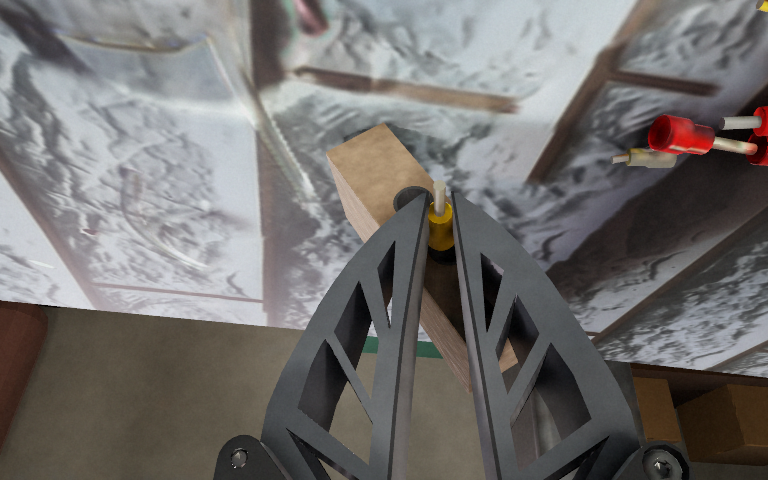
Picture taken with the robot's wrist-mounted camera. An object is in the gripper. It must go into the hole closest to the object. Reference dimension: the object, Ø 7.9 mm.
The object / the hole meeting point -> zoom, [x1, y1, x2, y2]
[380, 140, 520, 280]
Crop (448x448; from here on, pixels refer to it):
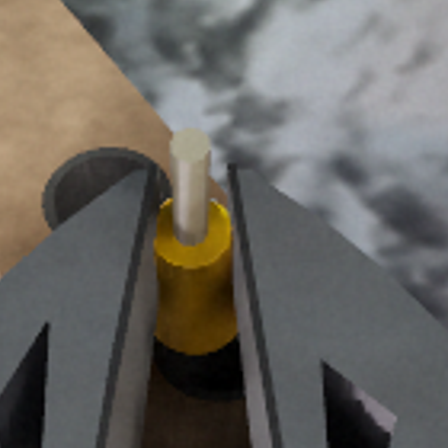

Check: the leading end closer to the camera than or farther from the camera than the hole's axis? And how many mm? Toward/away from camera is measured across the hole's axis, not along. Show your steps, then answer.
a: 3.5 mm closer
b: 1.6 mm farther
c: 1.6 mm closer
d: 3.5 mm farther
Leading end at [195, 310], hole at [220, 340]
Gap along the axis ≈ 2.3 mm
Pushed straight in, it lands at [196, 325]
Its miss has a component of 16.7 px farther from the camera
Scale that way ≈ 10.55 px/mm
Offset = 16.7 / 10.55 = 1.6 mm
So: b

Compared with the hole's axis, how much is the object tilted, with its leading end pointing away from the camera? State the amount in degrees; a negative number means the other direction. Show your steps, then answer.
Leading end at [195, 310]
20 mm back along its center line: [188, 195]
If it were straight, that would be at [185, 156]
The difference has a component of 36.6 px closer to the camera
At about 11.51 px/mm, that's 36.6 / 11.51 = 3.2 mm
Its back end leans asin(3.2 / 20) = 9° that way, so its leading end points farther from the camera
So: 9
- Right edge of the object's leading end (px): [246, 307]
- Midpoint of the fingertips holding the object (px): [193, 259]
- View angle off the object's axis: 23°
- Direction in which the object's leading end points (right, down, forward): [0.12, 0.39, 0.91]
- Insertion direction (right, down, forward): [0.12, 0.53, 0.84]
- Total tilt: 9°
